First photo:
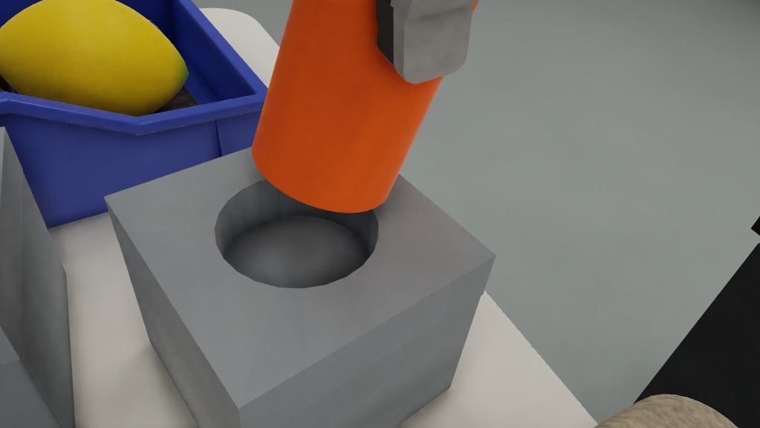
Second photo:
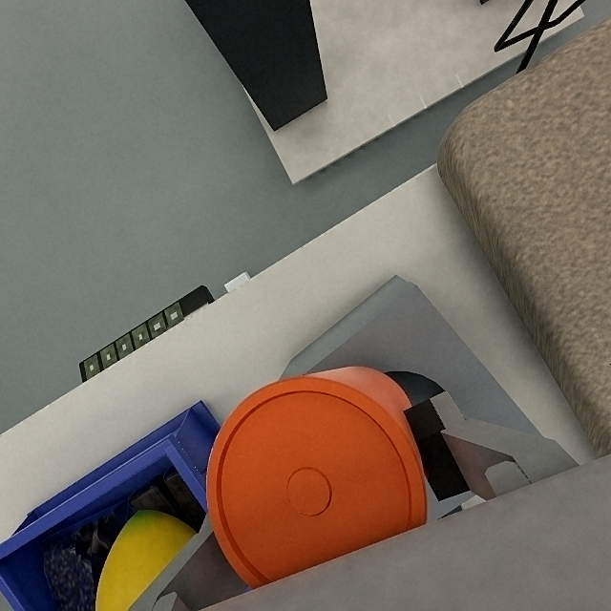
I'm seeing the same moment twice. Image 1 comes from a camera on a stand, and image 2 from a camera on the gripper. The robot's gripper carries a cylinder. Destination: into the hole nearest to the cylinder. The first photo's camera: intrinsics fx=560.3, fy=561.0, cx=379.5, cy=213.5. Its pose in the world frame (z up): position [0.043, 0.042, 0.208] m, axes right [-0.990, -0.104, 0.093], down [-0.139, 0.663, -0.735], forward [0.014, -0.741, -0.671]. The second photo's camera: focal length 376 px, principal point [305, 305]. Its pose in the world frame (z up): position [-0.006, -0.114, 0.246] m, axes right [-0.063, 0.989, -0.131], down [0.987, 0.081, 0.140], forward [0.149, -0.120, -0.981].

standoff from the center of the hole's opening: 10 mm
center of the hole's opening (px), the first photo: [298, 225]
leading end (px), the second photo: [357, 422]
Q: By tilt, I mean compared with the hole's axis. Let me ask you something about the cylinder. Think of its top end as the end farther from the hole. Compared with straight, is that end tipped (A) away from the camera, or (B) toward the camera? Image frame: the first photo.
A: A
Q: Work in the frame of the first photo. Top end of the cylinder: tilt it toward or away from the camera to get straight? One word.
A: toward
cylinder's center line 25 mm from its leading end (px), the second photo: [349, 434]
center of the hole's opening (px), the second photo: [399, 426]
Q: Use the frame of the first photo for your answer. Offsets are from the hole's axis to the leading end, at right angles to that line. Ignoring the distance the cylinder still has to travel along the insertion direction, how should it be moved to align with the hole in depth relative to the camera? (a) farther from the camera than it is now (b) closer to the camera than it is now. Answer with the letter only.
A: b
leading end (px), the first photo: [322, 168]
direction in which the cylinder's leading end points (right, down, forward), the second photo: [0.25, 0.13, 0.96]
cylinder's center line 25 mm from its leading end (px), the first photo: [346, 103]
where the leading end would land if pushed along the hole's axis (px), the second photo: [357, 413]
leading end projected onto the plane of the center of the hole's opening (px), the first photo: [321, 190]
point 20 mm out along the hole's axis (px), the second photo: [405, 449]
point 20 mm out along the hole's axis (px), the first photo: [298, 177]
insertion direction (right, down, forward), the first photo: [-0.09, 0.74, 0.67]
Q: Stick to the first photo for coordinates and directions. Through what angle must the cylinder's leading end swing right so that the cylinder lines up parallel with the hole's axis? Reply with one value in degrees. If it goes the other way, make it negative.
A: 16
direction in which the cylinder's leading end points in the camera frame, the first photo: [-0.36, 0.76, 0.54]
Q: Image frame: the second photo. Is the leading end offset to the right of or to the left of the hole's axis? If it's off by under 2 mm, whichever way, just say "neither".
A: left
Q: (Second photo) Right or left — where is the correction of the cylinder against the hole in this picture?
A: Right
